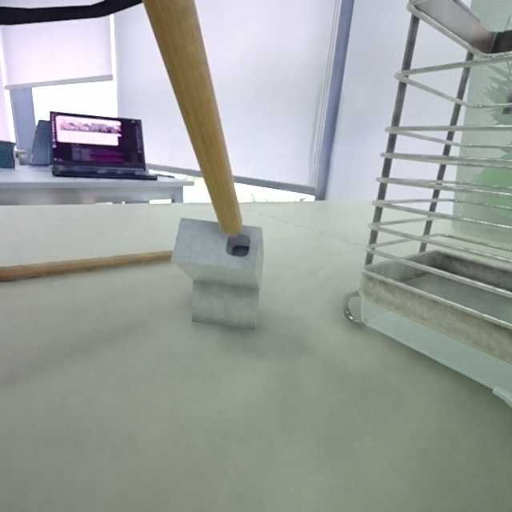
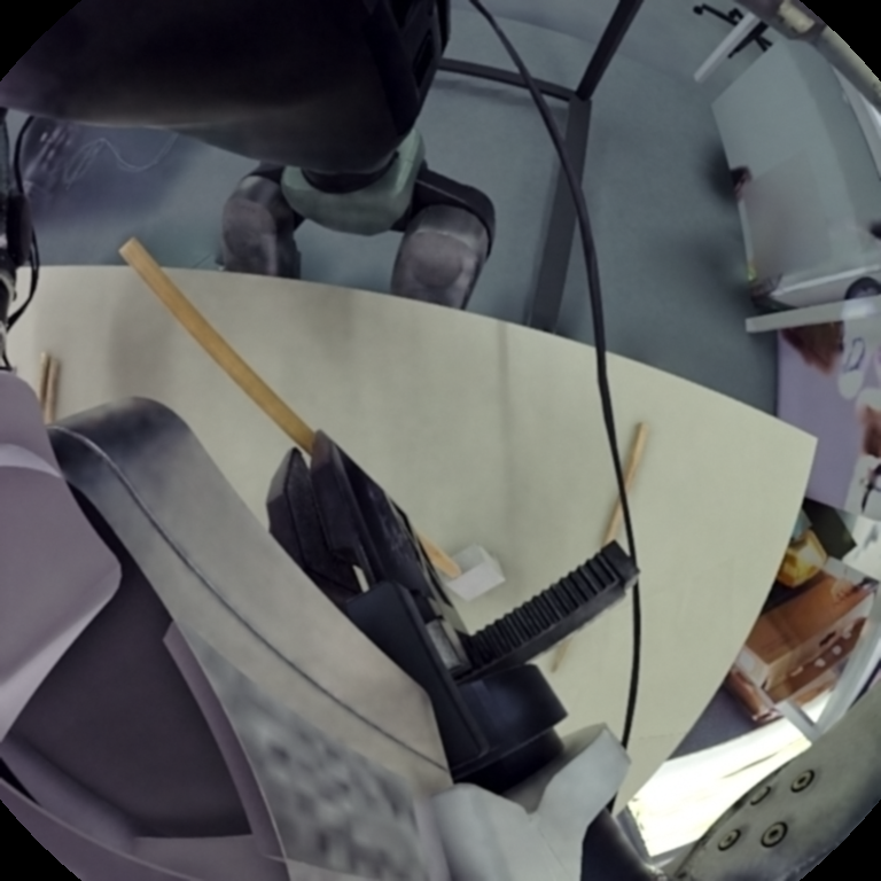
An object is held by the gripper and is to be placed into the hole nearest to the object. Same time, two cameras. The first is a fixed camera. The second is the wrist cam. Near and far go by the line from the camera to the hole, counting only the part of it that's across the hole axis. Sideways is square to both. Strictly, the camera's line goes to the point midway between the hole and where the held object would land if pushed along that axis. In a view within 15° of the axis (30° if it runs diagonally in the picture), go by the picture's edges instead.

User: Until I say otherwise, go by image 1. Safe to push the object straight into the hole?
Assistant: No. Tilt the object's rear end 12° nearer to the camera, pivoting on its leading end. Move the object 6.1 mm nearer to the camera. Then slide it straight in.
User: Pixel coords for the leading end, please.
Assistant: (232,227)
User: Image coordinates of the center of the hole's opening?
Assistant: (238,245)
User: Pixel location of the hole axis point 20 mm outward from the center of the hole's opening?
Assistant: (231,224)
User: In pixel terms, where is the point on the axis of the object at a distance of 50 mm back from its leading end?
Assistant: (199,108)
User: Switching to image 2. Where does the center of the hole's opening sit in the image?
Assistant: (451,569)
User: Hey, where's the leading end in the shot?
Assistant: (455,572)
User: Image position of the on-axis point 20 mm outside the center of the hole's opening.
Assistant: (437,557)
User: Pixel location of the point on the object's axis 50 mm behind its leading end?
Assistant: (427,548)
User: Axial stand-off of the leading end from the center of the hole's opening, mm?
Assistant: 2.8 mm
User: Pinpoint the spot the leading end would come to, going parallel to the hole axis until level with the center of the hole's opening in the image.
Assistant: (457,573)
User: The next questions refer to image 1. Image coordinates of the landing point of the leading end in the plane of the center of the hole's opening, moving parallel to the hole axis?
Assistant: (233,230)
